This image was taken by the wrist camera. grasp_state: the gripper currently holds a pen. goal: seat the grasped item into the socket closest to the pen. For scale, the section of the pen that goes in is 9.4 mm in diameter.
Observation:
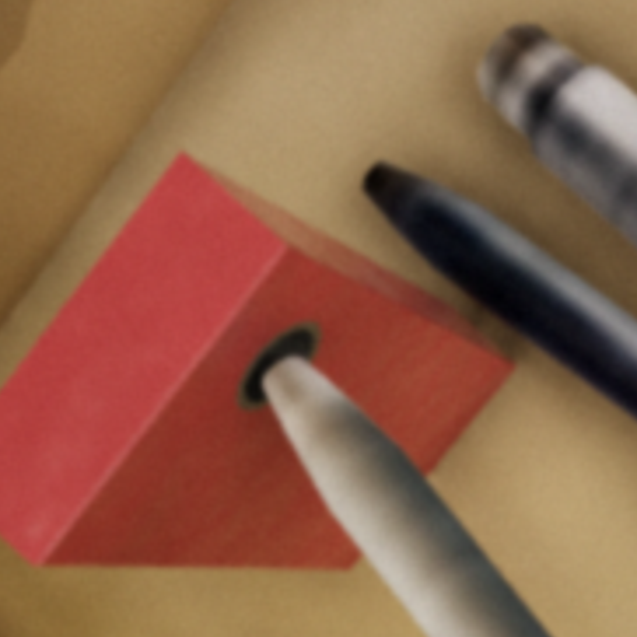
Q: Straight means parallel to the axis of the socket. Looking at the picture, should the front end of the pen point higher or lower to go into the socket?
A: lower
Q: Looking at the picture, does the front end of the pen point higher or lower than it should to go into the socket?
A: higher
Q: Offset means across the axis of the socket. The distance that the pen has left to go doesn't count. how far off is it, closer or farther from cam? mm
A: closer, 3.6 mm
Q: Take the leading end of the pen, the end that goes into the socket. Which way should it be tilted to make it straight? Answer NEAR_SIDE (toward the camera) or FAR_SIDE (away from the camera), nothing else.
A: NEAR_SIDE
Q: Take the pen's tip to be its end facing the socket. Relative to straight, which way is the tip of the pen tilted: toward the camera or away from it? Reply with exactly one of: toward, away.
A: away
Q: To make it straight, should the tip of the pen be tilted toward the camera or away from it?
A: The tip should be tilted 7° toward the camera.
